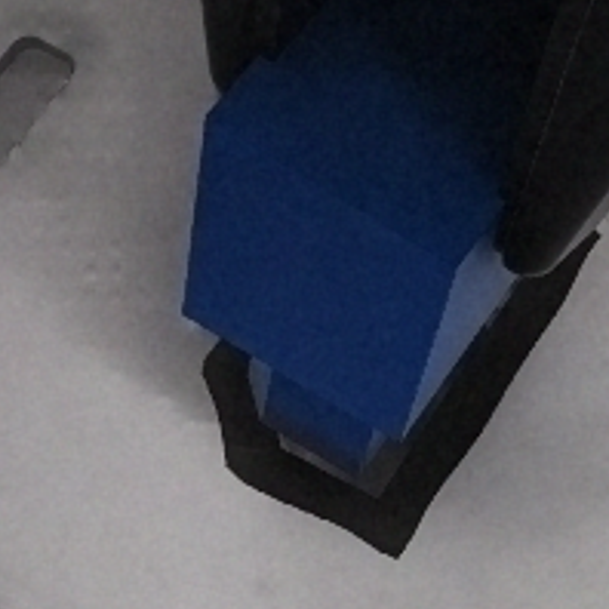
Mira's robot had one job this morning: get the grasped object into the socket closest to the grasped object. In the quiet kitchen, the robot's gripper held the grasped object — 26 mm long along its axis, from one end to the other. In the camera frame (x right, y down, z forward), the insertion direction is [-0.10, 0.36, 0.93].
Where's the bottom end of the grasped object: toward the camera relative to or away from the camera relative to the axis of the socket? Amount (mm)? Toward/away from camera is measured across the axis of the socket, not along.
toward, 2.1 mm

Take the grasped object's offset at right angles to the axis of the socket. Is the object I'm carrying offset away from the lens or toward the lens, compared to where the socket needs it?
It's offset toward the lens.

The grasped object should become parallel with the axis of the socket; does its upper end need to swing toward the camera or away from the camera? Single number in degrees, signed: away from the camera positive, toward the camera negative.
-2.6

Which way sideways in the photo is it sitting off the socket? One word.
left

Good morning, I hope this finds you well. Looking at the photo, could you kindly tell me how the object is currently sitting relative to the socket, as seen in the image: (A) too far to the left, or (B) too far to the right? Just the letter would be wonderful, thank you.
A
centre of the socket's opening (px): [387, 330]
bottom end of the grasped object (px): [372, 333]
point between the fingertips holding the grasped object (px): [417, 176]
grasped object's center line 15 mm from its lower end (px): [417, 181]
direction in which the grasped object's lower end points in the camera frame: [-0.32, 0.44, 0.84]
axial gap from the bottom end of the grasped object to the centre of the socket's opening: 4.3 mm
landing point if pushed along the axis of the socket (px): [379, 365]
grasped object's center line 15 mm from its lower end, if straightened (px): [344, 200]
